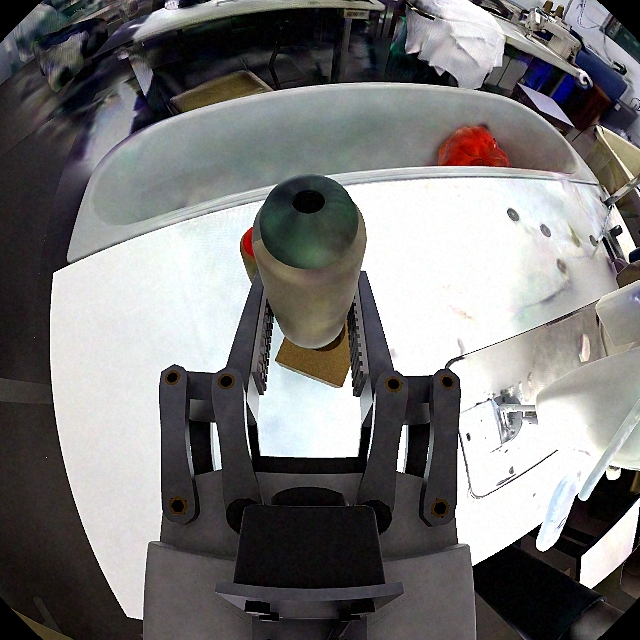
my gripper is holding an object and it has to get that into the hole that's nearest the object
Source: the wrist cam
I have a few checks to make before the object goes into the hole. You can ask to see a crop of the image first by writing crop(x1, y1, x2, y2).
crop(120, 190, 420, 490)
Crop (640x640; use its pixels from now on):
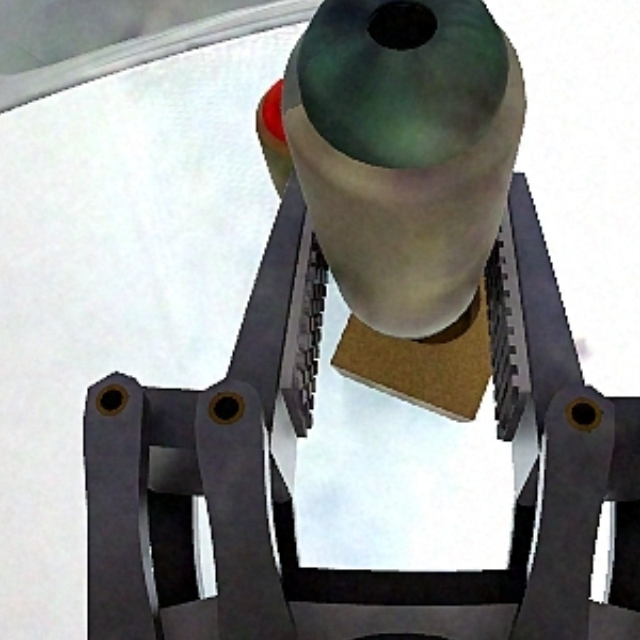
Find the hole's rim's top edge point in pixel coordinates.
(432, 249)
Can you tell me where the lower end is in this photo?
(408, 274)
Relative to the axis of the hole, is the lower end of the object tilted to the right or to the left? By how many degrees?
2° right
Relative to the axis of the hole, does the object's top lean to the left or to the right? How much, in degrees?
2° left
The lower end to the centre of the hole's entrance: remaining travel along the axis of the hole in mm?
Hard to tell from nearly end-on: probably 60 to 87 mm. A look from the side would settle it.
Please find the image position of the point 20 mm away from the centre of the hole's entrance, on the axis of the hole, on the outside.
(435, 284)
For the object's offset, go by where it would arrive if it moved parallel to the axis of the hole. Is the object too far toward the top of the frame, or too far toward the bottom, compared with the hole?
Too far toward the bottom
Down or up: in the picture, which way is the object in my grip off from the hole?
down
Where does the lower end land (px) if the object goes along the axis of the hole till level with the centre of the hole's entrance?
(404, 324)
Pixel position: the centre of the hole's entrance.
(432, 296)
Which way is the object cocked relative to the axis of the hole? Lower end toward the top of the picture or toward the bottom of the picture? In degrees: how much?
0°
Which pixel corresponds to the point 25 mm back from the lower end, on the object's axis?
(407, 249)
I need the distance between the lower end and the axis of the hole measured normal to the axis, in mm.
16.7
